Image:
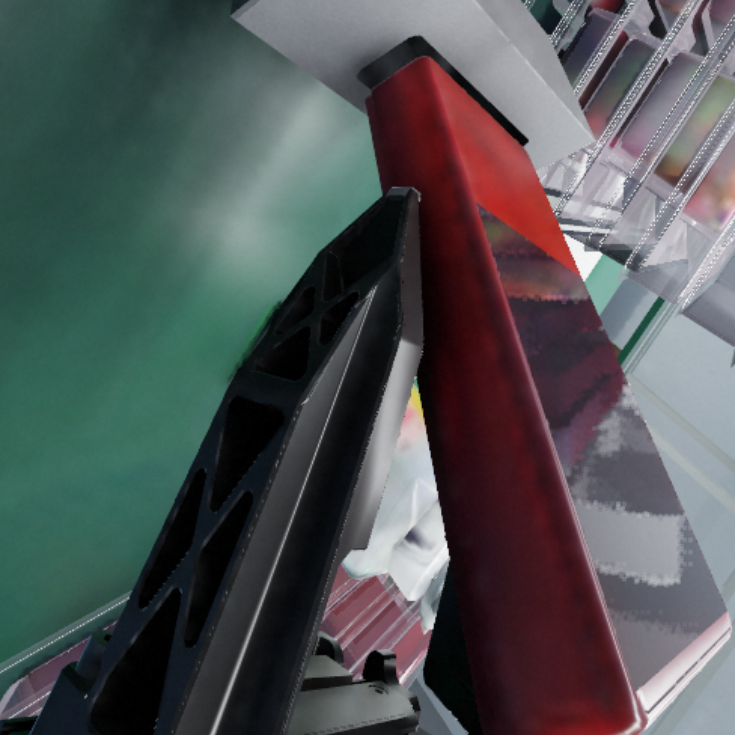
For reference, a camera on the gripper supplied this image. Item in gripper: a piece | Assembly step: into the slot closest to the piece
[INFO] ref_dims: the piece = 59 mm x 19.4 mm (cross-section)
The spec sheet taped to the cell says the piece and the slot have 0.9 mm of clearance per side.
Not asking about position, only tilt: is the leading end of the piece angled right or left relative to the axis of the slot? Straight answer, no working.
Left
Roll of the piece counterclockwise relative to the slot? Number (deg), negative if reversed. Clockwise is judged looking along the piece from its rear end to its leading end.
-1
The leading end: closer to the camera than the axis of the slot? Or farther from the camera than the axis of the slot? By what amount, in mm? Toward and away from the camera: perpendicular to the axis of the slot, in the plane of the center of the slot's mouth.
0.3 mm farther
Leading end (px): (453, 121)
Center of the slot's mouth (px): (451, 112)
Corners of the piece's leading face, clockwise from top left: (363, 89), (424, 48), (525, 147), (475, 177)
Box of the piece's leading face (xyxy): [363, 48, 525, 177]
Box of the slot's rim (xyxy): [352, 31, 531, 171]
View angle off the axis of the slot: 49 degrees
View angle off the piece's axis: 50 degrees
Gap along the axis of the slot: 3.5 mm
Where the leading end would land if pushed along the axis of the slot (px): (451, 113)
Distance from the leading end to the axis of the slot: 0.3 mm
